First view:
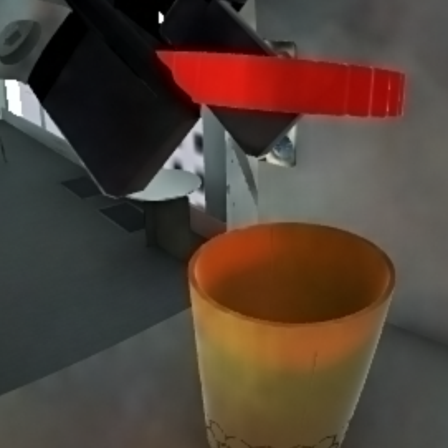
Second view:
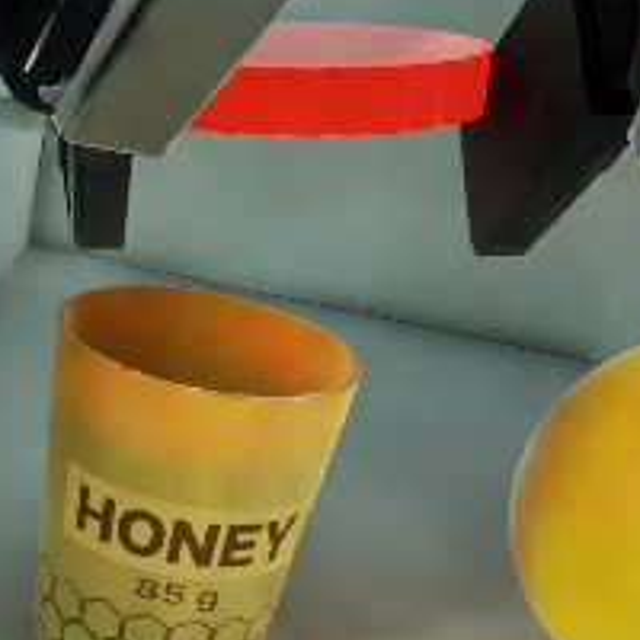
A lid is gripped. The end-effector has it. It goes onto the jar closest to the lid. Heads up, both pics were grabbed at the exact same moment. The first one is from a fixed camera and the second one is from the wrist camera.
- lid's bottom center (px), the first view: (270, 102)
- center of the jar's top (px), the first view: (292, 265)
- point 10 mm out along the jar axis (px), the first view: (295, 222)
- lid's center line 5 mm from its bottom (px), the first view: (273, 75)
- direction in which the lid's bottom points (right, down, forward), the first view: [-0.06, 0.99, 0.12]
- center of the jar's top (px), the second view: (208, 336)
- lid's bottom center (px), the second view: (289, 102)
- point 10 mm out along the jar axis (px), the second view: (222, 271)
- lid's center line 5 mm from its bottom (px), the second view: (291, 63)
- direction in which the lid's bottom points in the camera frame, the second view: [0.01, 0.91, 0.41]
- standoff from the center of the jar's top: 35 mm
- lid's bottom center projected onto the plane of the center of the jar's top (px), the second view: (233, 350)
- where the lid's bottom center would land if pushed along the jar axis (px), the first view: (267, 266)

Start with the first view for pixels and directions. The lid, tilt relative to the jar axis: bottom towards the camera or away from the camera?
towards

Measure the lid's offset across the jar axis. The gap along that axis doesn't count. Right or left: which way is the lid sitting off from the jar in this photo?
left

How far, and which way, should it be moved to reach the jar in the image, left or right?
5 mm right

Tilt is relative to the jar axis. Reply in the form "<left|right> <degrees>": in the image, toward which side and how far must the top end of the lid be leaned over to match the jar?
left 5

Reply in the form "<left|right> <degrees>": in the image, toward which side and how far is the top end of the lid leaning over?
right 5

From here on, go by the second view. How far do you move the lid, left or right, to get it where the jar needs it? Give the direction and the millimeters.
4 mm left
